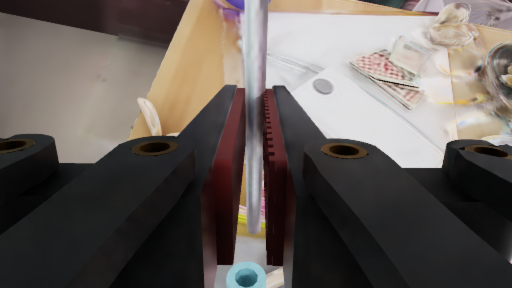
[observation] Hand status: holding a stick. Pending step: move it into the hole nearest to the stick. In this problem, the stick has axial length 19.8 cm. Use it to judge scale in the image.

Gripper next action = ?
Tilt the stick's rear end 8° away from the camera, pivoting on its leading end. Shift the stick 3.8 mm left and 7.4 mm toward the camera. Then push it straight in.
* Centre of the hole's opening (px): (246, 277)
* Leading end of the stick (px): (253, 228)
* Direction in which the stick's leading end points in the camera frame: [-0.01, 0.76, 0.64]
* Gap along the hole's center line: 26.7 mm
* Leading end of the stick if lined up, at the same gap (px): (245, 240)
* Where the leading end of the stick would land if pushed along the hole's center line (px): (253, 265)
